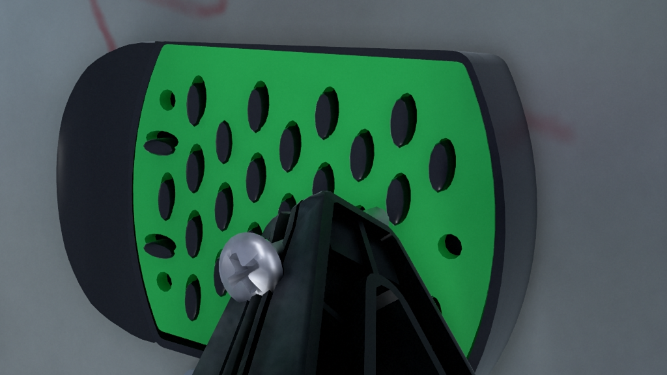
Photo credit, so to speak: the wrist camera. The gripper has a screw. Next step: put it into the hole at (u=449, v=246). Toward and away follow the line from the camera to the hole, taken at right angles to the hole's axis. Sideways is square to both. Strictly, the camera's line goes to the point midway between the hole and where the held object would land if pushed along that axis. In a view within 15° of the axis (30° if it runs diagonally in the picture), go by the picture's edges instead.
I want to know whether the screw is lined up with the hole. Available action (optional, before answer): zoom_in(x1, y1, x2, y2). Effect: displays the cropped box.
zoom_in(240, 40, 570, 370)
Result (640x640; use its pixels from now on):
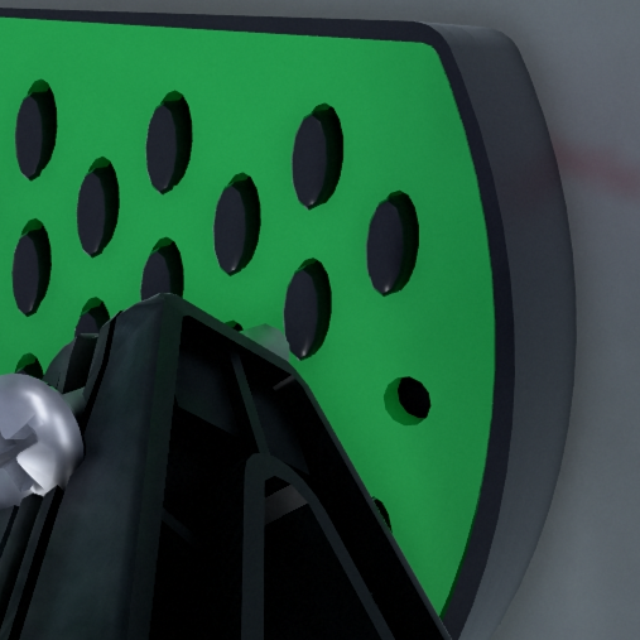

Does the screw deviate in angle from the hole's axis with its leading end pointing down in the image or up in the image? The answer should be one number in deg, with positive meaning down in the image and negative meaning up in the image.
-1

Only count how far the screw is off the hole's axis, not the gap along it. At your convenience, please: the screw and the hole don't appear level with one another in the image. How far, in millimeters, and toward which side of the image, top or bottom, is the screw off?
Toward the top, 7.9 mm

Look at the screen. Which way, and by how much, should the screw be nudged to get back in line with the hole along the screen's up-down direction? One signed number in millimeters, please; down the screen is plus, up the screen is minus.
+7.9 mm

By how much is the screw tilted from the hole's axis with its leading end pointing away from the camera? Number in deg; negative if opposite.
1

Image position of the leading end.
(265, 350)

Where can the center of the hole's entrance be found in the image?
(407, 401)

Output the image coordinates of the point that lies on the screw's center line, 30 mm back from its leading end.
(16, 448)

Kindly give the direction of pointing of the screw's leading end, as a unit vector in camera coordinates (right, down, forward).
[0.49, -0.14, 0.86]

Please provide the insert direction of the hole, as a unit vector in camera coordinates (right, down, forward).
[0.51, -0.12, 0.85]

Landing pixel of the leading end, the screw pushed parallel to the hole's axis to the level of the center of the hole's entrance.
(401, 302)

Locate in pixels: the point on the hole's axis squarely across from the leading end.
(273, 469)
